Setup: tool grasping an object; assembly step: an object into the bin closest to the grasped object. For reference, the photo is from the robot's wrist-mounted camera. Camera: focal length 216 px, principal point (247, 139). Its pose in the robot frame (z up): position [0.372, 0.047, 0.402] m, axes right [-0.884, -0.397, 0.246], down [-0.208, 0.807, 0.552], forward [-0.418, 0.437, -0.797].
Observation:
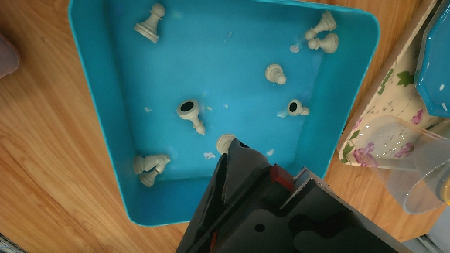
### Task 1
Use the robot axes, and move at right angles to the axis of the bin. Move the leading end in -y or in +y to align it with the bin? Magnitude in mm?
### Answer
3.7 mm -y
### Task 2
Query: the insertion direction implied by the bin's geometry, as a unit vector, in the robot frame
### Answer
[0.00, 0.00, -1.00]
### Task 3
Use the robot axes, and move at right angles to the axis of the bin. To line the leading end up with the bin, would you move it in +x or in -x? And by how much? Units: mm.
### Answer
11.2 mm -x
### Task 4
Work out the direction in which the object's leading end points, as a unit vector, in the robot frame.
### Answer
[0.18, 0.14, -0.97]
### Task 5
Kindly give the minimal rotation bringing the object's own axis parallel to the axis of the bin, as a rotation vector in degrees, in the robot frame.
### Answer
[-8, 10, 0]
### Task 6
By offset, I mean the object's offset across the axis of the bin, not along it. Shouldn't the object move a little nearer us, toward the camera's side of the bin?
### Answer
No
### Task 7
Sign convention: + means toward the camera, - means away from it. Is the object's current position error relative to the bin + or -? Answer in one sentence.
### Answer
The error is +.
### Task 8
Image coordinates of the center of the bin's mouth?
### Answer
(240, 139)
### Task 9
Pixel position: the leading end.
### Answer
(226, 143)
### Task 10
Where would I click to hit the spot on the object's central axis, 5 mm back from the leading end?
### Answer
(229, 146)
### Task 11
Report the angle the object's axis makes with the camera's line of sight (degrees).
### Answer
37
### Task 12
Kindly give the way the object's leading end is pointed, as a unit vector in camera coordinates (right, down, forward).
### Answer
[-0.46, -0.46, 0.76]
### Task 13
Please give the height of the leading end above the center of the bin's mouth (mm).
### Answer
4.0
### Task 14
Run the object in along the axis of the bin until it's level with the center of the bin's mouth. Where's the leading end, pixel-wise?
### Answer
(225, 140)
